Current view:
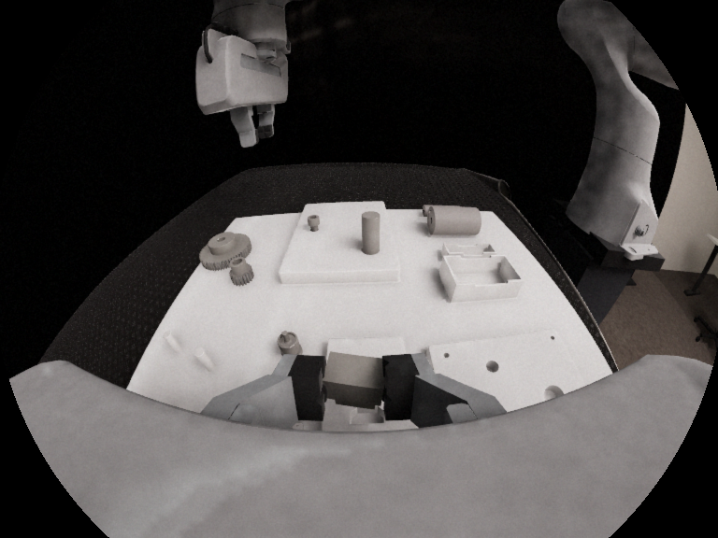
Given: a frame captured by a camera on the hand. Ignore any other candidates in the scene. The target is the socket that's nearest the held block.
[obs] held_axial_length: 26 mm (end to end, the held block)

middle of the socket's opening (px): (367, 415)
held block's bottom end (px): (356, 398)
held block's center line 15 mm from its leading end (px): (356, 383)
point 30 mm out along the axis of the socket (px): (367, 392)
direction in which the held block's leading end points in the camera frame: [0.01, 0.79, 0.61]
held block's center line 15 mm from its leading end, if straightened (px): (355, 383)
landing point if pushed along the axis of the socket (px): (358, 420)

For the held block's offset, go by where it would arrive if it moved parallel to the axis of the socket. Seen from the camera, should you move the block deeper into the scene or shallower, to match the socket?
Deeper

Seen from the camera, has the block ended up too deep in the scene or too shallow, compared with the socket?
Too shallow

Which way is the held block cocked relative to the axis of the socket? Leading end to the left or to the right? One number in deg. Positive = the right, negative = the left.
-1

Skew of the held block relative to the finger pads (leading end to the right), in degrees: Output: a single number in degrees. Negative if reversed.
0
